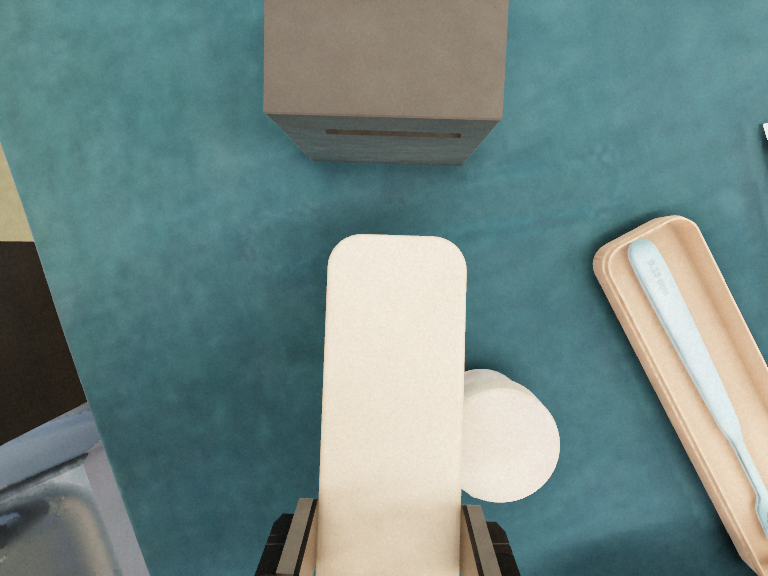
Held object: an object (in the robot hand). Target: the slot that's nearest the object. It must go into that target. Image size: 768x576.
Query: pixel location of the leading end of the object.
(398, 235)
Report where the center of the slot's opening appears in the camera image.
(393, 133)
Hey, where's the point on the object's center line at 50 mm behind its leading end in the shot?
(393, 372)
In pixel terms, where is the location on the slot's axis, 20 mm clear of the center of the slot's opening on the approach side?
(391, 186)
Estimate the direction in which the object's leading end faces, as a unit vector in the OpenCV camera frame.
[0.03, -1.00, 0.05]
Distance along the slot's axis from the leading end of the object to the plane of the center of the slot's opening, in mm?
39 mm
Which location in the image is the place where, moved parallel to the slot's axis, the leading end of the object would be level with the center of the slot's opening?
(402, 126)
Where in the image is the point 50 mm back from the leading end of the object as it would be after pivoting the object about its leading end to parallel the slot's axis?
(393, 368)
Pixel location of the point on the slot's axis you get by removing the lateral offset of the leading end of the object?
(389, 235)
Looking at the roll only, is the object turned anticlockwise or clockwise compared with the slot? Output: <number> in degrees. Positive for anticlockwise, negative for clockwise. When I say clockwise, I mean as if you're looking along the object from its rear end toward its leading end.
-1
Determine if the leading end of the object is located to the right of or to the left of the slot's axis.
Right
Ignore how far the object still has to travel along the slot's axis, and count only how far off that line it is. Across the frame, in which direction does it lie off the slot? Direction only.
right
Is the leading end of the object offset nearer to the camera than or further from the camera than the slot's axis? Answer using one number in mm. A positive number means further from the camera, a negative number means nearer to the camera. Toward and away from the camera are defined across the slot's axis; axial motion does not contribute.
-12
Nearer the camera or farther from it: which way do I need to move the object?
Farther from it.
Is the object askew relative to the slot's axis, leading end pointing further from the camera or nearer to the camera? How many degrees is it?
Further, 8°
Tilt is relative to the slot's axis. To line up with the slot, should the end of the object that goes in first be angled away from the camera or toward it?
toward
